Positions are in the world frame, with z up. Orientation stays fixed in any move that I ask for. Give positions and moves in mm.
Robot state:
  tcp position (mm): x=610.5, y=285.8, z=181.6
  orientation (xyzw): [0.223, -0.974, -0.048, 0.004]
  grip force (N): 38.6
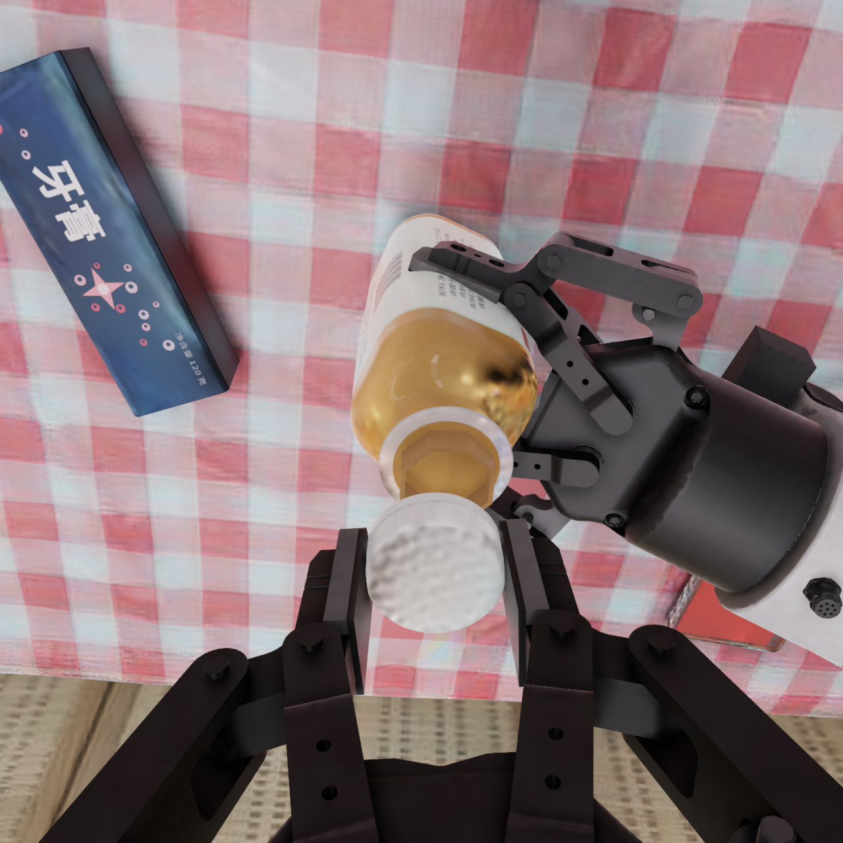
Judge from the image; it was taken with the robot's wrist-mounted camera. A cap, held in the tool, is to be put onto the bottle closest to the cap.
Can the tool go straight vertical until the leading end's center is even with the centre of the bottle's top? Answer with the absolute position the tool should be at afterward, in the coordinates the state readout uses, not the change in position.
x=610.5, y=285.8, z=152.3
